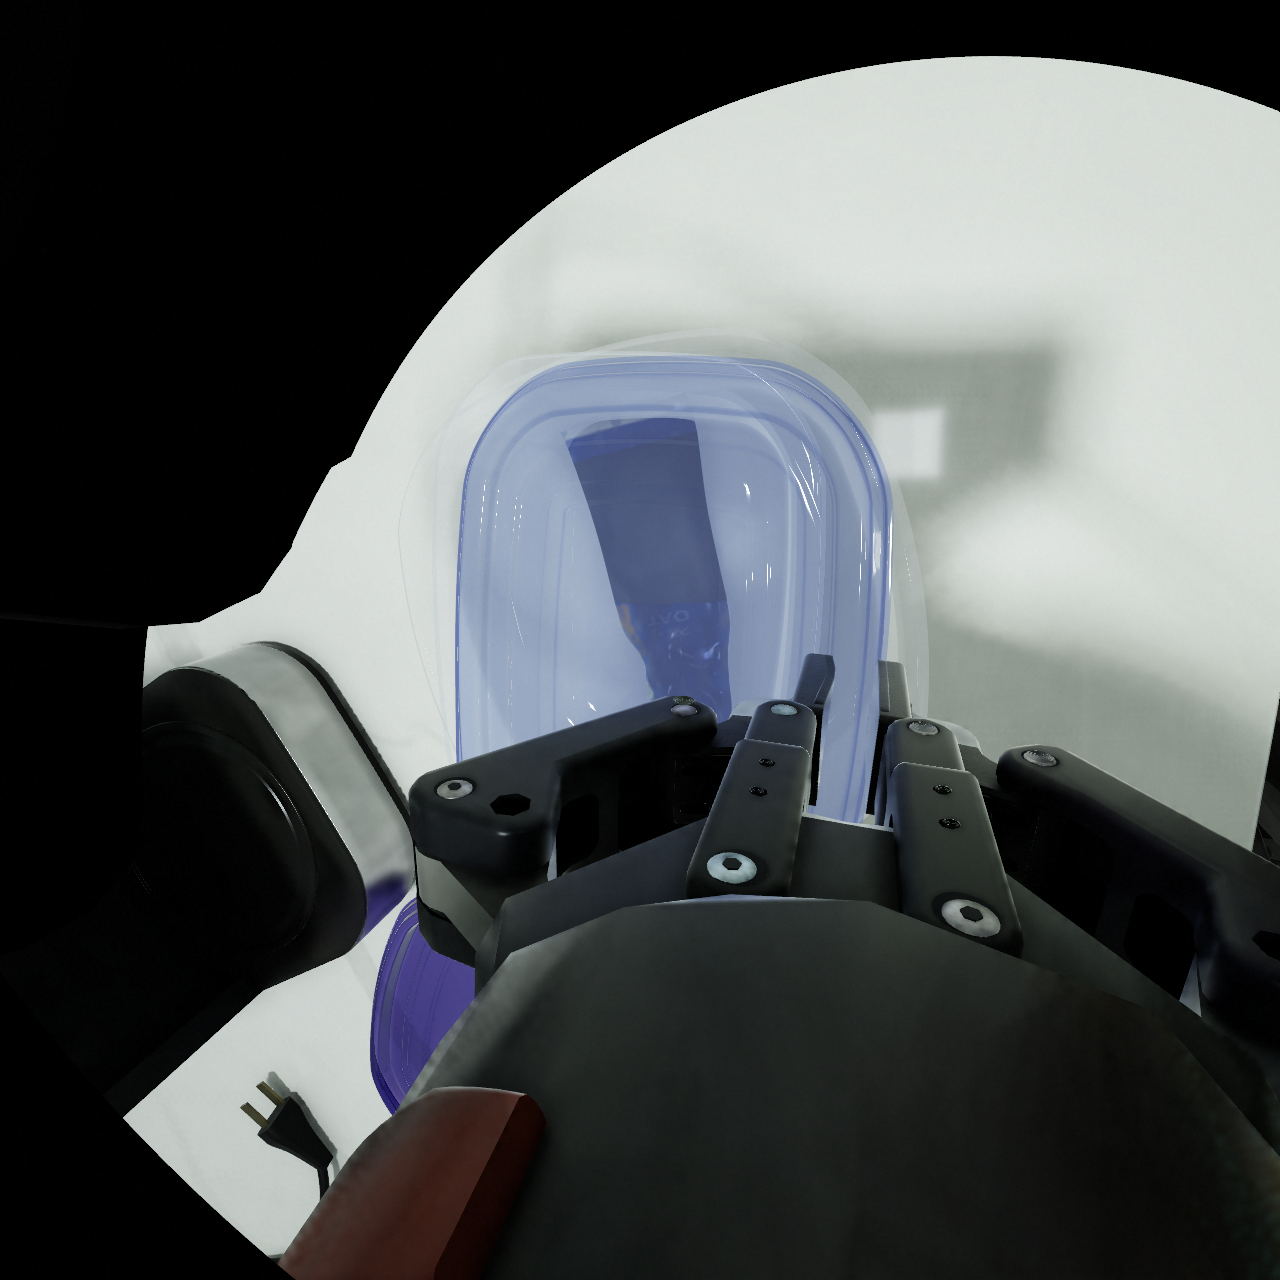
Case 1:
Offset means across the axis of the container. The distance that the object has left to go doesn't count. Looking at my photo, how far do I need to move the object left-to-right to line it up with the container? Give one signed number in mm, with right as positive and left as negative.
-14.6 mm
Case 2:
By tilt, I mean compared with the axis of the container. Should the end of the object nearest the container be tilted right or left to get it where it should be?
left
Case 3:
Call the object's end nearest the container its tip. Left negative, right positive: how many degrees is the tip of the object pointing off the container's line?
3°
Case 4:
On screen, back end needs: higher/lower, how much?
Lower, 4°
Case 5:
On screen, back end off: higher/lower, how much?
Higher, 4°
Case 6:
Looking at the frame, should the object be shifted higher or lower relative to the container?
Higher
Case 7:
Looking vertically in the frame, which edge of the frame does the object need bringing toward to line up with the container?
The top edge
